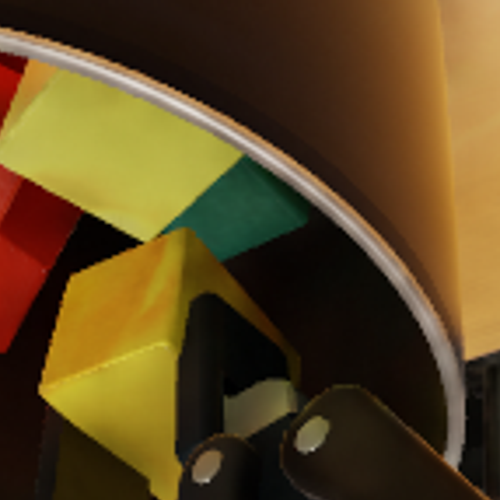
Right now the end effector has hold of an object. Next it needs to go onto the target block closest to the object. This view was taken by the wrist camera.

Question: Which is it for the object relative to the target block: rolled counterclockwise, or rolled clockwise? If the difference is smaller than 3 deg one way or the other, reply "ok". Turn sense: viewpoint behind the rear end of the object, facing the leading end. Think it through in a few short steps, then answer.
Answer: Across its leading end, its midline runs from [130, 339] to [248, 292]
Matched to the target block, that would run from [134, 343] to [245, 288]
So it's rolled about 5° clockwise
So: clockwise
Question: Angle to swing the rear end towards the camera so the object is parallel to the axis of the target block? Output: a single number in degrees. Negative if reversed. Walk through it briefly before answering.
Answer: If it were straight, the object would be seen about 53° from end-on
It's seen about 47° from end-on
Its rear end leans 53 - 47 = 6° towards the camera, so its leading end points away from the camera
So: -6
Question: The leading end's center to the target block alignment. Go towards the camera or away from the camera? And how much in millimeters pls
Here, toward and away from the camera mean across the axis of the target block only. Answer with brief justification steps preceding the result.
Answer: Leading end at [187, 316], target block at [208, 207]
Gap along the axis ≈ 32.0 mm
Pushed straight on, it lands at [209, 198]
Its miss has a component of 8.5 px towards the camera
Scale that way ≈ 3.24 px/mm
Offset = 8.5 / 3.24 = 2.6 mm
So: away, 2.6 mm
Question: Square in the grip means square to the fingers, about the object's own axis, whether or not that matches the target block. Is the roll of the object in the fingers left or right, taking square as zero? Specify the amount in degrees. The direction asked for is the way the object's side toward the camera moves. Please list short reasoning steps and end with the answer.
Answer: Across its leading end, its midline runs from [130, 339] to [248, 292]
Square in the fingers, that would run from [135, 344] to [243, 287]
So it's rolled about 7° right
So: right, 7 deg
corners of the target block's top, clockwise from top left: [105, 190], [218, 130], [311, 225], [199, 273]
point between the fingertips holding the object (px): [162, 374]
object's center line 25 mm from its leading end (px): [171, 418]
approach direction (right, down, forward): [0.13, -0.80, 0.58]
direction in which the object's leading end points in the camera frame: [0.10, -0.74, 0.66]
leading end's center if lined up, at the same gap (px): [186, 324]
